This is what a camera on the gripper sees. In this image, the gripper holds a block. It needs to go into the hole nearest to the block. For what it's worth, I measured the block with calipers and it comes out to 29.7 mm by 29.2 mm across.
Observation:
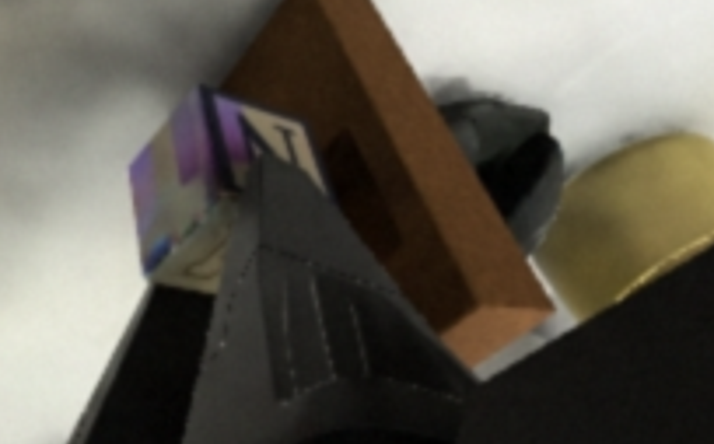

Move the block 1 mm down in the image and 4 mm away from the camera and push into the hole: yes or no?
No. Swing the block's back end 6° down in the image, pivoting on its leading end. Then make that move, and push it straight in.
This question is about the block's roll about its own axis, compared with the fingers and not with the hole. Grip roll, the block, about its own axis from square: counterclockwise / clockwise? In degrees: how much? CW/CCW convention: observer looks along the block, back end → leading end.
0°
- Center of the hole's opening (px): [330, 222]
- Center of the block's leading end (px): [286, 211]
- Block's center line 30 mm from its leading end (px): [169, 179]
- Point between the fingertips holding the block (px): [231, 206]
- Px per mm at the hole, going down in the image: 4.4
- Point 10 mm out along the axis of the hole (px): [296, 218]
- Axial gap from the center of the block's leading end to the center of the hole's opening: 16 mm
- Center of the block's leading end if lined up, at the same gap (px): [274, 215]
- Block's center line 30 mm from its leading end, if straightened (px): [165, 194]
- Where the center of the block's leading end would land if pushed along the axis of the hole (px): [342, 218]
